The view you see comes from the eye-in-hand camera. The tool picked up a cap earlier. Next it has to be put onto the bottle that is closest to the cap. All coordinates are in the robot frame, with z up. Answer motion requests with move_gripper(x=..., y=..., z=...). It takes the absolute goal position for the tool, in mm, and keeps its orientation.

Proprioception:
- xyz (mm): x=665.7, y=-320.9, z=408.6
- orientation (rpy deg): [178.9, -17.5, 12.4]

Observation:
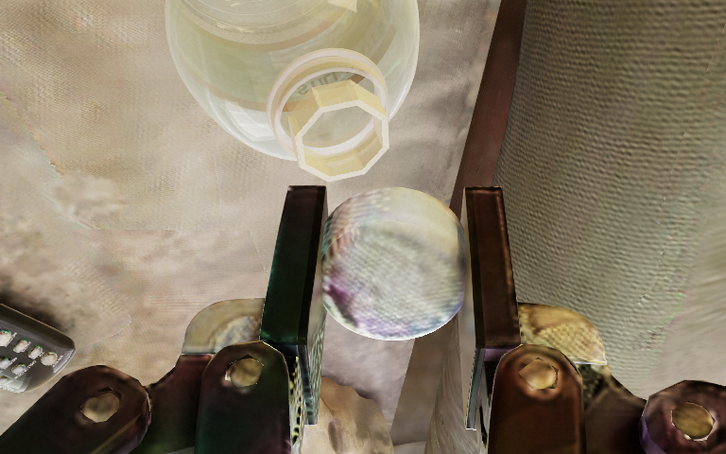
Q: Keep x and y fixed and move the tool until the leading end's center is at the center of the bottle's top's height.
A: move_gripper(x=665.7, y=-320.9, z=373.3)
